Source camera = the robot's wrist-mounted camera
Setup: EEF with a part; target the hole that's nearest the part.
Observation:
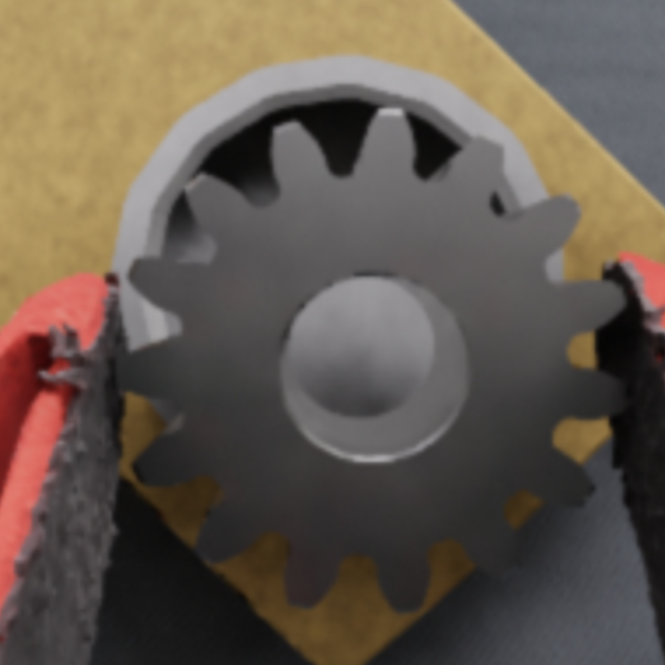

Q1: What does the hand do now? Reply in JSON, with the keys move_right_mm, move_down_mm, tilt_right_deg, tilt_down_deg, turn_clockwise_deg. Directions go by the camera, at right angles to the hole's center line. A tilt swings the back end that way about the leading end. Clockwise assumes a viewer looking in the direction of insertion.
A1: {"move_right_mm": -2.3, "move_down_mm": -6.8, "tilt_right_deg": -1, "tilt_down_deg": 1, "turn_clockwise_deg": 0}
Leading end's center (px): (361, 347)
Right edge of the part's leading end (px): (563, 338)
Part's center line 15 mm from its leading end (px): (368, 357)
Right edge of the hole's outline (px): (537, 273)
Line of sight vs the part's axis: 4°
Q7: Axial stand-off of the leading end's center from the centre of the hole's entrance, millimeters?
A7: Hard to tell when looking along the axis: about 3 to 16 mm. A look from the side would settle it.
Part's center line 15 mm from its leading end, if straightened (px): (364, 361)
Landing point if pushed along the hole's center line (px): (359, 340)
